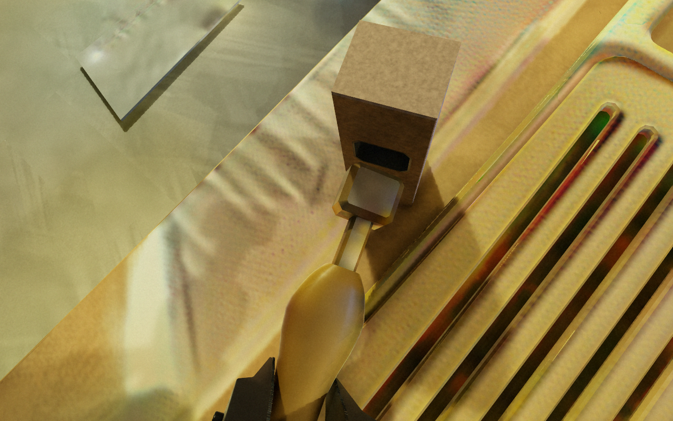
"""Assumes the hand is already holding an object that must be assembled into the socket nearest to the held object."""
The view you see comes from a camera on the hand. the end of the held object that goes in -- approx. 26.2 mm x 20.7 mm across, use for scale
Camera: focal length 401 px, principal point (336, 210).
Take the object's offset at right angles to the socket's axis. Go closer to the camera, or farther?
Farther.
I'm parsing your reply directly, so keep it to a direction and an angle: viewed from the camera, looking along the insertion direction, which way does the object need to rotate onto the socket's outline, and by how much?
counterclockwise 18°
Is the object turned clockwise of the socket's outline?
Yes.
